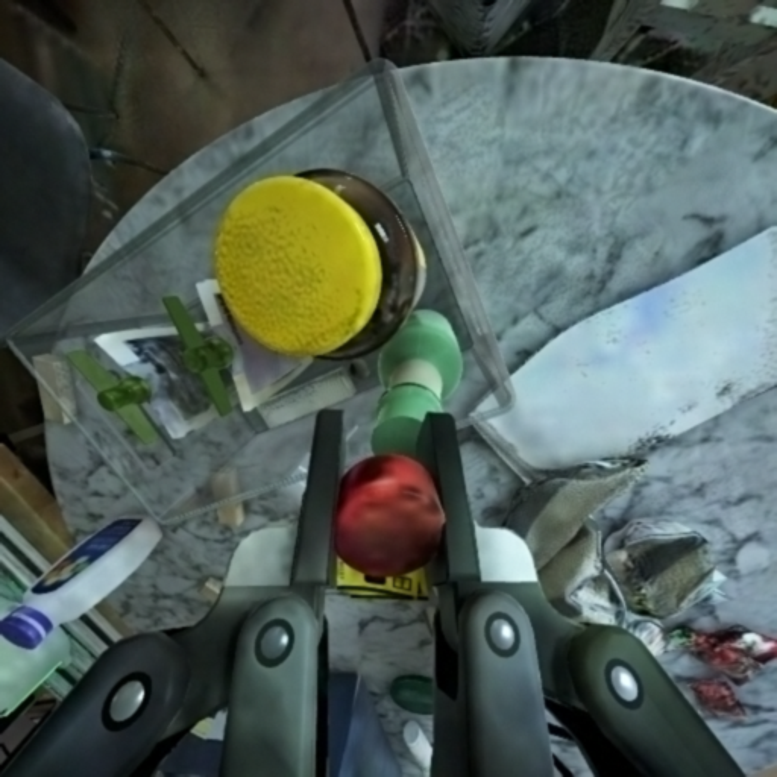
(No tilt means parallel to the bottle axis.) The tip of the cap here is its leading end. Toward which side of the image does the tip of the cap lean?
Left
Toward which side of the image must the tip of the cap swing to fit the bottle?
Right
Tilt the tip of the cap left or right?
Right
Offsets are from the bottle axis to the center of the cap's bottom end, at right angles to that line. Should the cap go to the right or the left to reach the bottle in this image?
The right
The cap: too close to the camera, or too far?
Too close
